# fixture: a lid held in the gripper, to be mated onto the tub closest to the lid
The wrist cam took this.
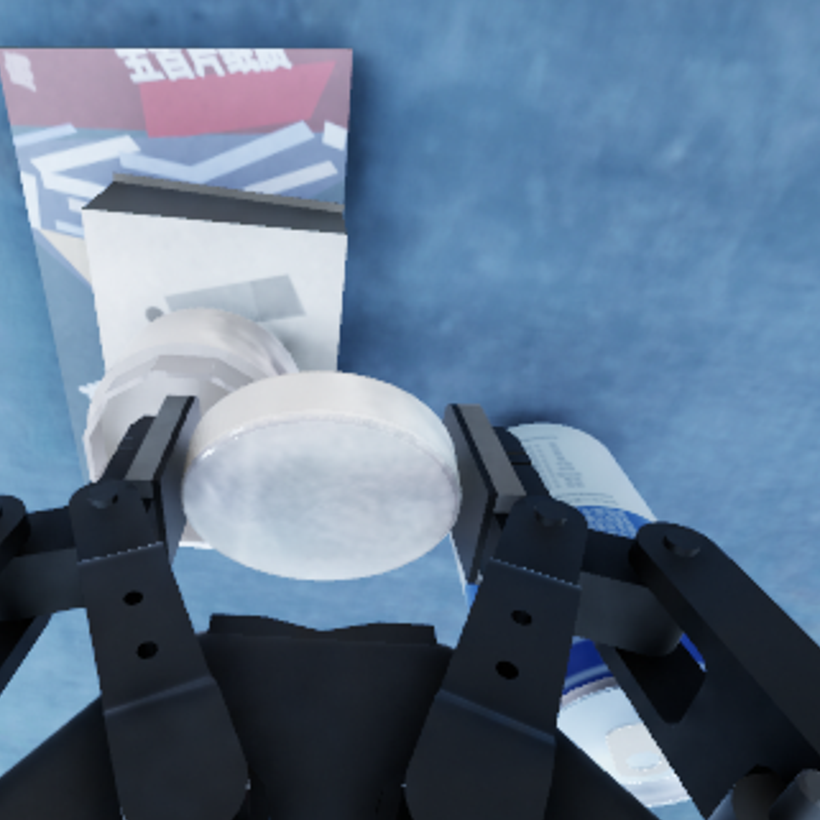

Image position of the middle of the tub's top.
(186, 465)
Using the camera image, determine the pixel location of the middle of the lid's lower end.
(318, 467)
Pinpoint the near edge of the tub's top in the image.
(198, 371)
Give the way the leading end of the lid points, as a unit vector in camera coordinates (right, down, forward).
[0.07, -0.76, 0.64]
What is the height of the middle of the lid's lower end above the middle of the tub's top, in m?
0.010 m
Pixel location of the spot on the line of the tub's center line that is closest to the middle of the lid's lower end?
(177, 489)
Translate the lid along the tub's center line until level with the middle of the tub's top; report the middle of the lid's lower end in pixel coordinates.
(319, 443)
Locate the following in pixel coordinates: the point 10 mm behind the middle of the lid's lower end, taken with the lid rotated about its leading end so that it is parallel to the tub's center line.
(318, 493)
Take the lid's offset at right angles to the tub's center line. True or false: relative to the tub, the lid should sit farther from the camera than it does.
True
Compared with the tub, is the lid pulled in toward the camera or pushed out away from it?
Pulled in
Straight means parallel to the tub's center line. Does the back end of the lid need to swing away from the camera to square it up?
No
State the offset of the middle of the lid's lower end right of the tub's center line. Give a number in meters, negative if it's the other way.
0.031
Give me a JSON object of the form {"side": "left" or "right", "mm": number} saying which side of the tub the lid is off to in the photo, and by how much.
{"side": "right", "mm": 31}
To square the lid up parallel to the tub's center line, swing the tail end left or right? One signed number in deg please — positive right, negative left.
-4
